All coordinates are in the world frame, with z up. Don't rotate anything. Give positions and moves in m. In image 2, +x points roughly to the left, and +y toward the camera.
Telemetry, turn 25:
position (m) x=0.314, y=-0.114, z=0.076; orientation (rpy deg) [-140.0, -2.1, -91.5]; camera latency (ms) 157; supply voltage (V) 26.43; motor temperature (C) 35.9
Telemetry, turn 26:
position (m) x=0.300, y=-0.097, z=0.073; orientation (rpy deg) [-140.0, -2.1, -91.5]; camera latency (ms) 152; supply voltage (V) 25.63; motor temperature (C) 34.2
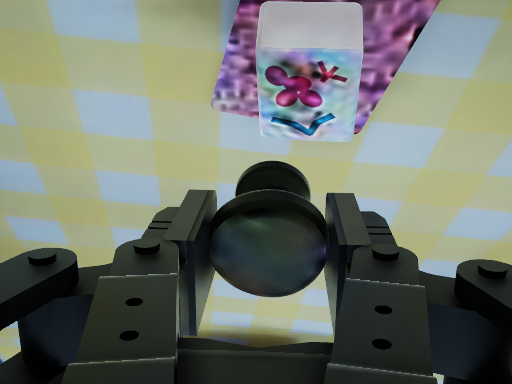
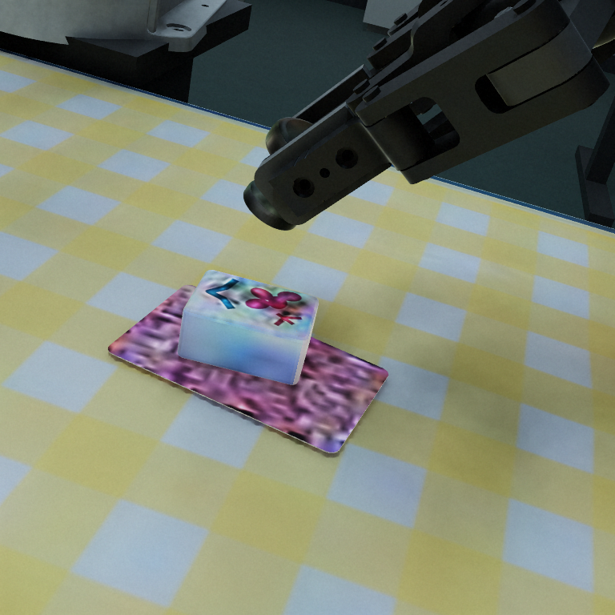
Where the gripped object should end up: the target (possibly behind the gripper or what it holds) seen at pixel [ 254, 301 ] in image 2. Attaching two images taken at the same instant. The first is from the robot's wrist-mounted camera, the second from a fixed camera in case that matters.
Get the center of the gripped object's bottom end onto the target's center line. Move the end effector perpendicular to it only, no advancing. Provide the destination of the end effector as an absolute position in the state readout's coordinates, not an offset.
x=0.298, y=-0.089, z=0.073

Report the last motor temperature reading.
34.2 C
